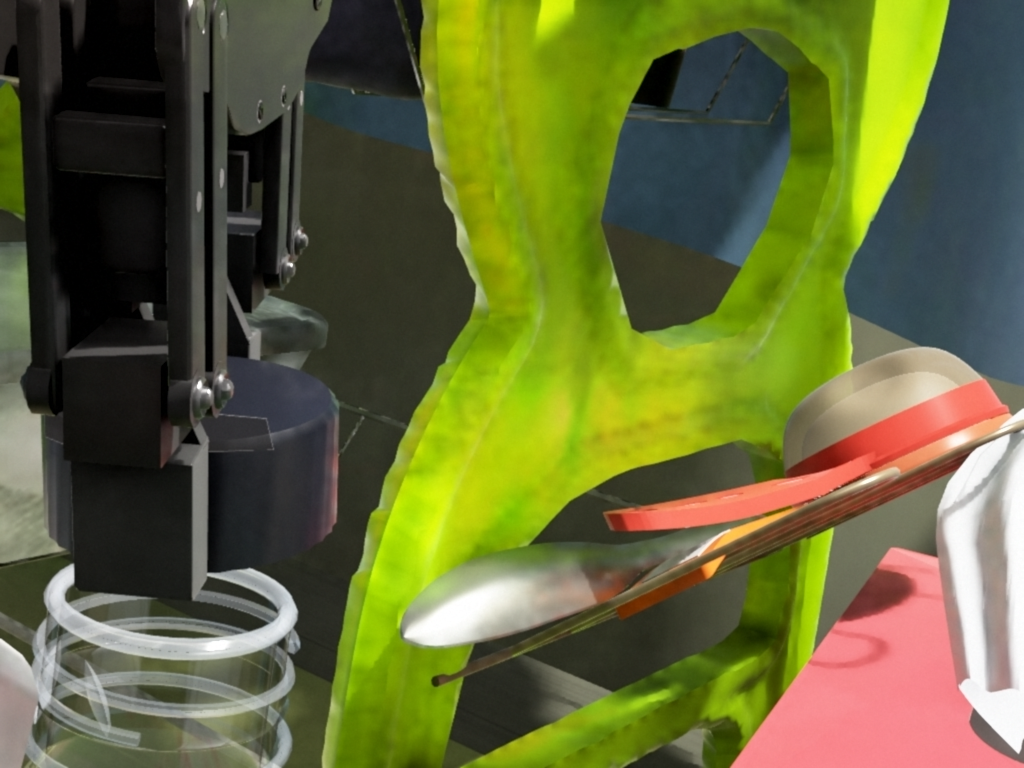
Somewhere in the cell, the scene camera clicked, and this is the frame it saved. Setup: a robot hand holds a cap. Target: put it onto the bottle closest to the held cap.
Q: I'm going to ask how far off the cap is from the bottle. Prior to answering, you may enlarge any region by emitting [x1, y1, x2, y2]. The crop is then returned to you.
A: [0, 288, 480, 768]
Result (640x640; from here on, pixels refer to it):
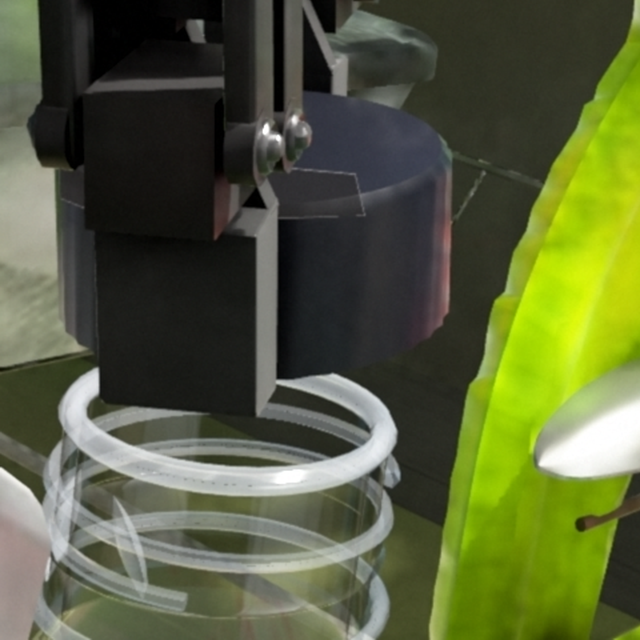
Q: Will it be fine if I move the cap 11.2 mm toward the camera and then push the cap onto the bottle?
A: No. Swing the cap's top 6° right and 4° away from the camera, pivoting on its bottom. Then make that move, and guide it straight on.
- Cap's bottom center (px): [257, 302]
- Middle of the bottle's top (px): [232, 406]
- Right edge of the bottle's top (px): [398, 421]
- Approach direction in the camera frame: [-0.15, 0.97, 0.21]
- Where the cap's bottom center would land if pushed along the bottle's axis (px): [249, 369]
